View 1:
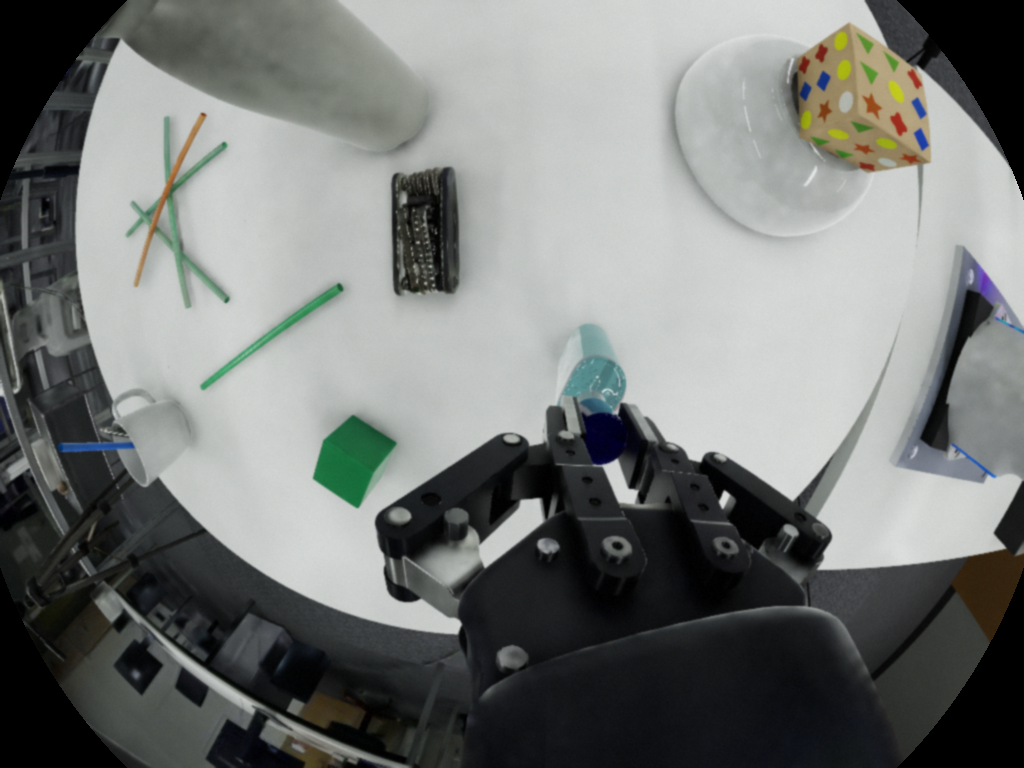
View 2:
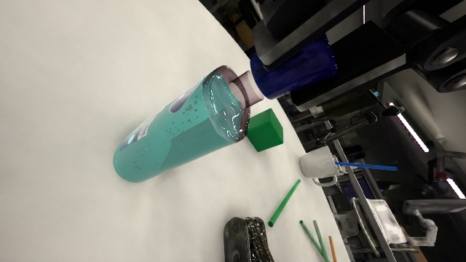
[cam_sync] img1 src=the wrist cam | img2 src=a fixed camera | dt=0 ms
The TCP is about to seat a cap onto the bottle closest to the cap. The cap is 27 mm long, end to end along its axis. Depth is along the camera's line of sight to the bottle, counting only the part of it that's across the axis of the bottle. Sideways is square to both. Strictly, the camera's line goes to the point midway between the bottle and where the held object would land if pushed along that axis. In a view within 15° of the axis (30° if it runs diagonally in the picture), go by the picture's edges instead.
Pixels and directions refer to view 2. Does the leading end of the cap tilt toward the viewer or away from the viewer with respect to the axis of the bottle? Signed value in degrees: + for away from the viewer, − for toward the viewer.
9
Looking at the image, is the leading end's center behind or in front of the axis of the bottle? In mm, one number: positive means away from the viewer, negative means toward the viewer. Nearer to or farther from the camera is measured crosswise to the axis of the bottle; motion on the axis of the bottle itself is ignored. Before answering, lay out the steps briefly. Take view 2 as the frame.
View 2: leading end at [263, 77], bottle at [237, 95]
View 1: leading end at [592, 420], bottle at [590, 404]
Let g be the gap along the axis, d the offset away from view 2's camera, and s the offset downward in view 2
s ≈ -1.4 mm
In view 2 it looks 14.3 mm out along the axis: 0.93 g + 0.36 d = 14.3
In view 1 it looks -0.3 mm across the axis (right is positive): -0.8 d - 0.61 s = -0.3
Solving: g = 14.8 mm, d = 1.4 mm
So: 1.4
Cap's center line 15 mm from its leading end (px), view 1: [596, 430]
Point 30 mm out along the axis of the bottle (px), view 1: [593, 431]
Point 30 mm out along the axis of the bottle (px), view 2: [297, 61]
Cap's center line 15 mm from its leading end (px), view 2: [296, 60]
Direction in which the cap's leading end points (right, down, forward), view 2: [-0.76, 0.26, 0.60]
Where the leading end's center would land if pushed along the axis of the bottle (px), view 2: [237, 92]
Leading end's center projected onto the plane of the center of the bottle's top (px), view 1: [590, 407]
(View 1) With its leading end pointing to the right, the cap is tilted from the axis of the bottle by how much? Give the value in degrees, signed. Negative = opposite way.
-6
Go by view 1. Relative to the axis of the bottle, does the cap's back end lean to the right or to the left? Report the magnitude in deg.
6° right
